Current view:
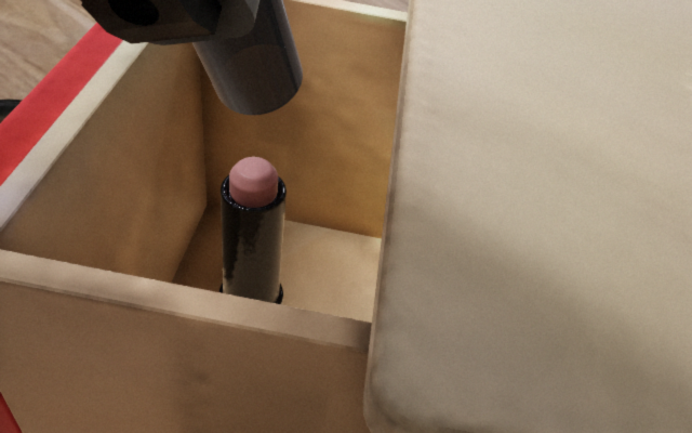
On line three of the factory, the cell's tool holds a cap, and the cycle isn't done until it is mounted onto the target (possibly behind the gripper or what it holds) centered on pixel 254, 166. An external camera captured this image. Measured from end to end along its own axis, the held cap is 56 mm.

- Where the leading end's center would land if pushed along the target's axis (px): (255, 165)

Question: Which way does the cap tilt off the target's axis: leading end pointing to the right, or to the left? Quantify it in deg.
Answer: 15.4 degrees right

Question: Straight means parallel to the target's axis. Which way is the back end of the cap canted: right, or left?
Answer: It's canted left.
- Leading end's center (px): (259, 78)
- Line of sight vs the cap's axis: 40.5 degrees
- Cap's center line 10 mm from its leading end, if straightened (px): (260, 34)
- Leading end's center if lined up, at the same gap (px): (257, 79)

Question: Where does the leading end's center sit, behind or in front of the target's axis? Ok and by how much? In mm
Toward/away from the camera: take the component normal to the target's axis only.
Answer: 0.5 mm behind
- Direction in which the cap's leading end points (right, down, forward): [0.12, 0.42, 0.90]

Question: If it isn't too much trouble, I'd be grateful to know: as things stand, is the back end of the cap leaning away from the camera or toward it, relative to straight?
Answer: Toward

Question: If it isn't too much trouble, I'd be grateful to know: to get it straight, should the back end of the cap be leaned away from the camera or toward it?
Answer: Away
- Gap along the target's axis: 23.9 mm
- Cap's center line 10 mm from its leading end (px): (246, 46)
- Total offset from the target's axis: 0.6 mm
